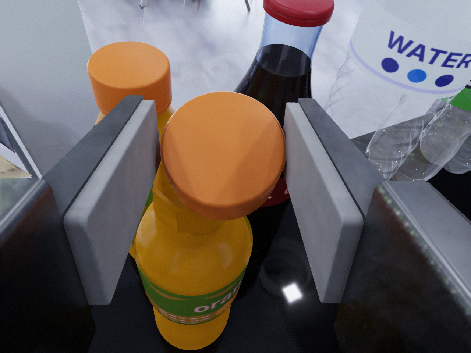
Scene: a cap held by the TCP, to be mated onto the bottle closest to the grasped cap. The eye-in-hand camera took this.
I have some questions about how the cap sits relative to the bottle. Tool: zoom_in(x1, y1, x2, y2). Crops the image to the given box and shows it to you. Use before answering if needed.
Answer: zoom_in(90, 70, 300, 280)
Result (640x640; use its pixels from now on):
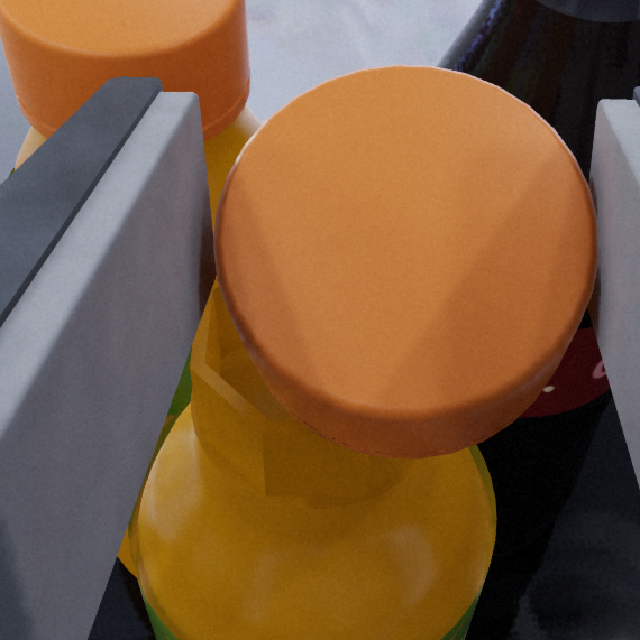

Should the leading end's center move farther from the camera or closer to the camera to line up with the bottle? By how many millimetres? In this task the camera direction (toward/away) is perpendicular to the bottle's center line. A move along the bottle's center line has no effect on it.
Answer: 0 mm

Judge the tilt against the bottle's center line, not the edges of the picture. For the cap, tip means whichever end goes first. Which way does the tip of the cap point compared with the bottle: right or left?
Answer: Right

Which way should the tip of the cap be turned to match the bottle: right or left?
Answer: Left

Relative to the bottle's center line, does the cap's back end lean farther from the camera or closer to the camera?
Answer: closer

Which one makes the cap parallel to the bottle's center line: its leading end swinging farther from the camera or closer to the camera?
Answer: closer

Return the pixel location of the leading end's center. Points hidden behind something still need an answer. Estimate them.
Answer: (406, 297)

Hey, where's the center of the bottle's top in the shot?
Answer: (320, 327)

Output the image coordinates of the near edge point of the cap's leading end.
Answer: (400, 460)

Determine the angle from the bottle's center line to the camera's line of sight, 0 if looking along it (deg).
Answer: 37

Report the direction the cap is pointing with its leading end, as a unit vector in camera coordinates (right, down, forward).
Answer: [-0.04, 0.29, 0.96]

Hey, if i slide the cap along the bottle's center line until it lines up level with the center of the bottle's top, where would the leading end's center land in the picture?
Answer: (402, 330)

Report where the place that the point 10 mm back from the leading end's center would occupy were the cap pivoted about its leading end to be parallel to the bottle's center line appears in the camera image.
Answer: (415, 228)

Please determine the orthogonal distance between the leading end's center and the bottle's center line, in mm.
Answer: 8
